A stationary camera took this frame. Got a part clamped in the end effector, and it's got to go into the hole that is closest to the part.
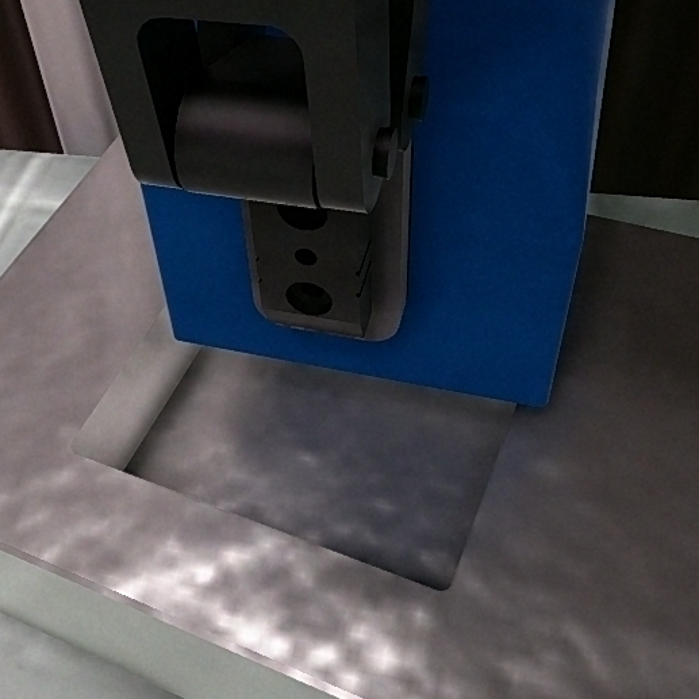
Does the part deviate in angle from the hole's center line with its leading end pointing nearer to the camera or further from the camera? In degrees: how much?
0°
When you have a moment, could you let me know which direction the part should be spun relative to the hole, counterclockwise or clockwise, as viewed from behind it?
Clockwise
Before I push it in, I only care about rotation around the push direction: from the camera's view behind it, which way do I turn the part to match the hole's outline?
Clockwise
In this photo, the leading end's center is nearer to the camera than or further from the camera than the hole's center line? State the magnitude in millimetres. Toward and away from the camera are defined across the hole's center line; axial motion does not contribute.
further, 24 mm
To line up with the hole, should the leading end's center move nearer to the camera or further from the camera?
nearer
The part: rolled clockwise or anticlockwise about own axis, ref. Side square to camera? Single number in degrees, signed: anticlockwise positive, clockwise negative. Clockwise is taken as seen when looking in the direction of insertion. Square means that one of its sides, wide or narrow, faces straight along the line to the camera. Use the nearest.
-11
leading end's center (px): (388, 242)
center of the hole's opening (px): (321, 363)
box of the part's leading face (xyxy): [171, 121, 583, 408]
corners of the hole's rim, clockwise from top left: (234, 203), (560, 283), (447, 594), (66, 450)
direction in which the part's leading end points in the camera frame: [0.12, 0.67, 0.73]
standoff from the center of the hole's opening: 6 mm
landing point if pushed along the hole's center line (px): (388, 263)
